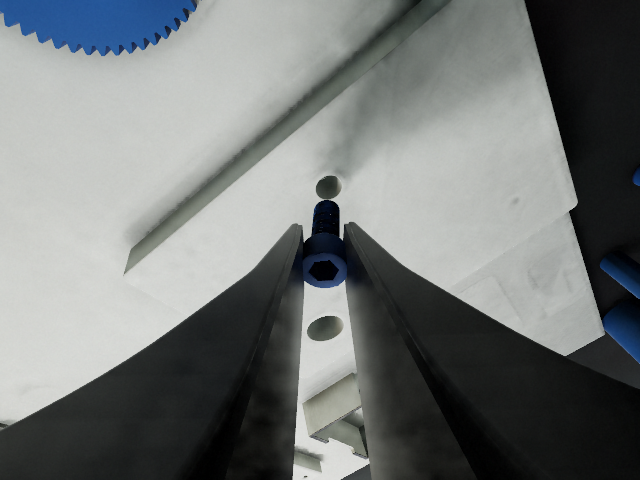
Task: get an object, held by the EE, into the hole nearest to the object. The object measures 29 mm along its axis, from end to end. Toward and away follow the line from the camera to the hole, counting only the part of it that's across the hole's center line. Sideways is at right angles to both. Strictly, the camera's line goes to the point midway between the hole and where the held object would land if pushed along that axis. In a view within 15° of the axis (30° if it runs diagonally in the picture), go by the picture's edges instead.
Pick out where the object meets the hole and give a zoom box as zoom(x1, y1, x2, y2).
zoom(260, 170, 380, 290)
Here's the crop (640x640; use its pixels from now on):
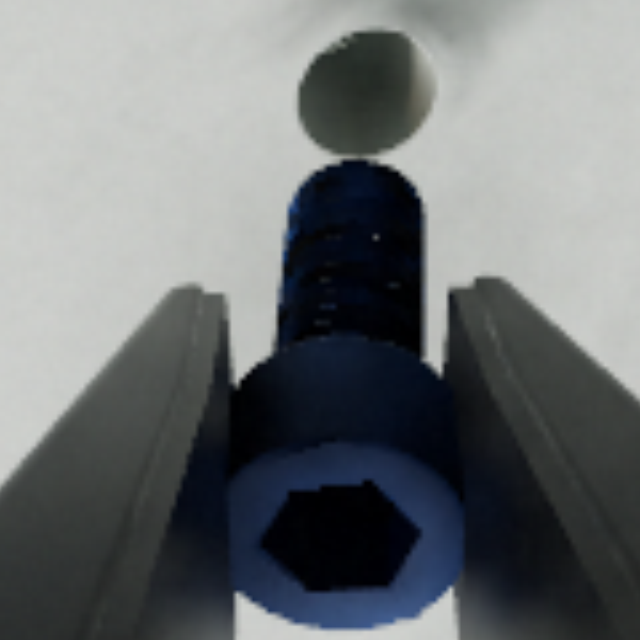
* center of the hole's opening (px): (367, 95)
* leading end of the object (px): (356, 214)
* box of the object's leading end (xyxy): [287, 154, 425, 271]
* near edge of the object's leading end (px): (331, 158)
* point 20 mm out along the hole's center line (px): (455, 273)
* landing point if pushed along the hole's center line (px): (316, 125)
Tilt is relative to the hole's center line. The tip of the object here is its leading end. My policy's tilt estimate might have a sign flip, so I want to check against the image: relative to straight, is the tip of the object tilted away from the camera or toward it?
The tip is tilted away from the camera.
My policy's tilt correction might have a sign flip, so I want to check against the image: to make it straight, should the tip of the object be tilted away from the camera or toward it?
The tip should be tilted toward the camera.
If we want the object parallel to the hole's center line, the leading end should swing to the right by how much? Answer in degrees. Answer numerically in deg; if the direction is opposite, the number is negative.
-14
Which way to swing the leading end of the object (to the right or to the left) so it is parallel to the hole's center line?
left
